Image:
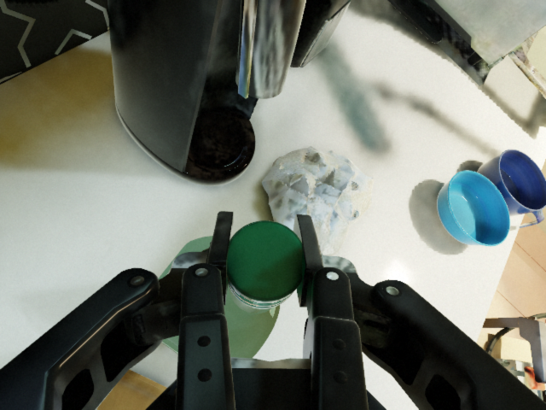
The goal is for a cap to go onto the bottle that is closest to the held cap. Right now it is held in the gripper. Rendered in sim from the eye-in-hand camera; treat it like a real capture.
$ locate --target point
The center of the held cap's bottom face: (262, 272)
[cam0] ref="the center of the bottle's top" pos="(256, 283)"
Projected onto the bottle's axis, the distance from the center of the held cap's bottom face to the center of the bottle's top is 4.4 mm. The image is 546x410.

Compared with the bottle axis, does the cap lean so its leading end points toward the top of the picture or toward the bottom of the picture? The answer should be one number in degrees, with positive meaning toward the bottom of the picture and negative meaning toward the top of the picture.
10
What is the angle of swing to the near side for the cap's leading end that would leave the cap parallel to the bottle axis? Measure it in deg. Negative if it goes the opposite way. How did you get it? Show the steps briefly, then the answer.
Leading end at (262, 272)
20 mm back along its center line: (265, 260)
If it were straight, that would be at (279, 264)
The difference has a component of 10.1 px to the near side
At about 2.42 px/mm, that's 10.1 / 2.42 = 4.2 mm
Its tail end leans asin(4.2 / 20) = 12° that way, so its leading end points to the far side
Final answer: 12
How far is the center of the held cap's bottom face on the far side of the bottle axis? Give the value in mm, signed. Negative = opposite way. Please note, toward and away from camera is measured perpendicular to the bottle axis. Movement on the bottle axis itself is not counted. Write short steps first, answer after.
Leading end at (262, 272), bottle at (256, 283)
Gap along the axis ≈ 4.4 mm
Pushed straight on, it lands at (259, 273)
Its miss has a component of 6.8 px to the far side
Scale that way ≈ 2.14 px/mm
Offset = 6.8 / 2.14 = 3.2 mm
Final answer: 3.2
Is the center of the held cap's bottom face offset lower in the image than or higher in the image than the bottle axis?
higher
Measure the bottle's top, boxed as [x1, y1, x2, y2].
[228, 255, 282, 313]
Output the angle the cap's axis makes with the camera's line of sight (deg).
13 deg
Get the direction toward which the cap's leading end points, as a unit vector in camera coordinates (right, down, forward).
[-0.08, 0.40, 0.91]
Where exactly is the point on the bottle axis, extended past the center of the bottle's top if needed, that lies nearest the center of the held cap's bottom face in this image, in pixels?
(259, 282)
